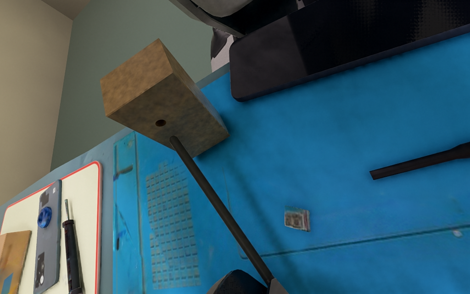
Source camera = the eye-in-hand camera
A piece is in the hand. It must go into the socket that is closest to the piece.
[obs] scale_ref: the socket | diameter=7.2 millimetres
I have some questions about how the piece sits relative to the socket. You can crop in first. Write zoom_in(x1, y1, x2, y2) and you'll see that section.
zoom_in(130, 100, 230, 200)
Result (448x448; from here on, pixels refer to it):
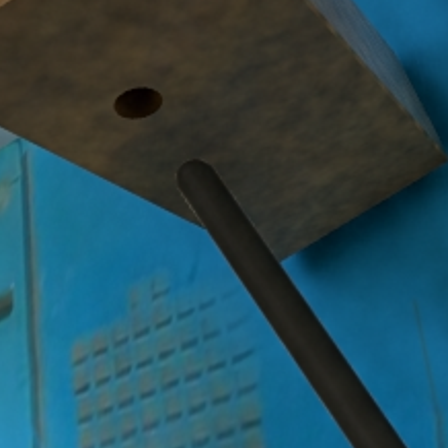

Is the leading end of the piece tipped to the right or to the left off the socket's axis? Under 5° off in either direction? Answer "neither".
left

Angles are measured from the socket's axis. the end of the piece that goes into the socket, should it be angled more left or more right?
right

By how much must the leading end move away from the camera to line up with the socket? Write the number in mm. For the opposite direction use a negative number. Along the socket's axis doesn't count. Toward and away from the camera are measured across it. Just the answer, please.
-6.4

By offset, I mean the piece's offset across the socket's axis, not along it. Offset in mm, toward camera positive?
-6.4 mm

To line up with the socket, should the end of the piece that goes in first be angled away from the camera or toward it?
away

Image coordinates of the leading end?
[186, 163]

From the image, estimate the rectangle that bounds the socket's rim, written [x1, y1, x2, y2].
[113, 87, 162, 119]

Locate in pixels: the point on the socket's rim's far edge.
[143, 117]

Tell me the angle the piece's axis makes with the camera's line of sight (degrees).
64°

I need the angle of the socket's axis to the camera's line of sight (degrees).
50°

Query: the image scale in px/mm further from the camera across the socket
4.3

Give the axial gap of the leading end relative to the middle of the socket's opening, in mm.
8.7 mm

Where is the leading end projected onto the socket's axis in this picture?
[152, 147]

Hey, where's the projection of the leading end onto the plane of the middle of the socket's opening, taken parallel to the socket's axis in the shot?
[171, 121]
